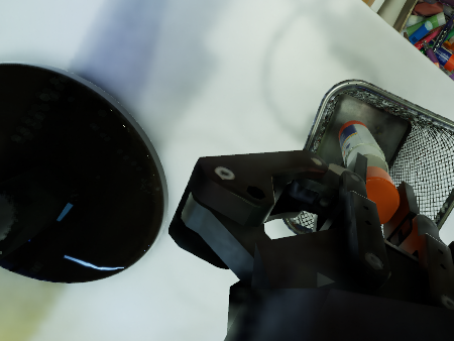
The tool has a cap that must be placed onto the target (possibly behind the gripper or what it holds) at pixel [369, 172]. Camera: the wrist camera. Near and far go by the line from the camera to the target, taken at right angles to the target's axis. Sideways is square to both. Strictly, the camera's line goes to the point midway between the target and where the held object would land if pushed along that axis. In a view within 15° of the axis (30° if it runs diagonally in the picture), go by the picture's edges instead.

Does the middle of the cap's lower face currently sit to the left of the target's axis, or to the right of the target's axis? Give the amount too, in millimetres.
left, 2.8 mm
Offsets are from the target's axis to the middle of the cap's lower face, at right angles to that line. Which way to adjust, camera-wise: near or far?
Near.
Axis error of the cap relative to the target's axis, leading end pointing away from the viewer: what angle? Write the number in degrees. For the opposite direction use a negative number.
7
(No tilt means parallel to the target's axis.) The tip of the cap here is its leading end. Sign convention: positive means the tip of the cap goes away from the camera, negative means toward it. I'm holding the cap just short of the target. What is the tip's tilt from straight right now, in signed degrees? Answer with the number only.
7
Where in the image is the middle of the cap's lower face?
(370, 188)
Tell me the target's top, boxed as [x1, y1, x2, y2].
[349, 153, 388, 191]
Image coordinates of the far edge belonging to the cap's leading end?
(378, 208)
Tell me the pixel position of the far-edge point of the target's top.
(375, 189)
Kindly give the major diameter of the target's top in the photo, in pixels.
40 px
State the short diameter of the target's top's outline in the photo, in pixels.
36 px
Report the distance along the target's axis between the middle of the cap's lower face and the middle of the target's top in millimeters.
6.9 mm
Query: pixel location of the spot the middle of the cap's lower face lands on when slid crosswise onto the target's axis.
(370, 176)
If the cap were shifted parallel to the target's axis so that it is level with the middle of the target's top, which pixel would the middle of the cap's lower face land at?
(368, 184)
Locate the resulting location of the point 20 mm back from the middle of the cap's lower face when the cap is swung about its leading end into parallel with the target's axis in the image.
(375, 203)
